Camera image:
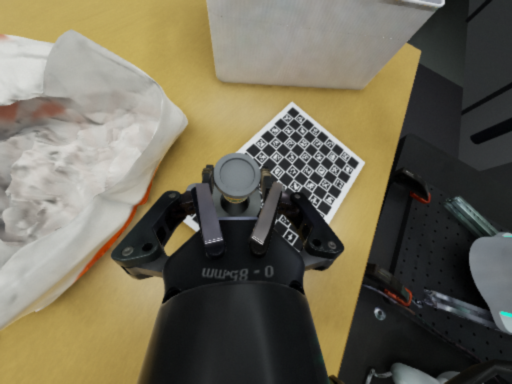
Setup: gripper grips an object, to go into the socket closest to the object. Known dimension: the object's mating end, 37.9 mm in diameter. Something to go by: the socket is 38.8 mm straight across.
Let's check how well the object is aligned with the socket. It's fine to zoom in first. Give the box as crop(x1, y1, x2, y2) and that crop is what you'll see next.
crop(190, 150, 290, 250)
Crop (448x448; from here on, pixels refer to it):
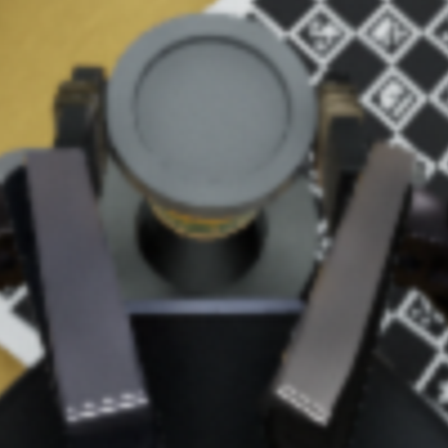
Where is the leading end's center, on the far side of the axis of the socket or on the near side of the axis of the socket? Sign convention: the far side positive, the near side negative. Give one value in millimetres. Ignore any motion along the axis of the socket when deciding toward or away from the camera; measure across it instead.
13
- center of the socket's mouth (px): (202,225)
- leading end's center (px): (206,181)
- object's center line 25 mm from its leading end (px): (208,152)
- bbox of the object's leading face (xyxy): [145, 126, 265, 239]
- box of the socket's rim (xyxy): [135, 163, 267, 291]
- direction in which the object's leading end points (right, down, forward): [-0.14, 0.30, 0.94]
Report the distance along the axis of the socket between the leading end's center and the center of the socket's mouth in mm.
Unclear when looking along the axis: about 0 to 6 mm. A look from the side would settle it.
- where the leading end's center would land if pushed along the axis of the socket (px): (205,183)
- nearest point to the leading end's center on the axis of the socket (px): (202,223)
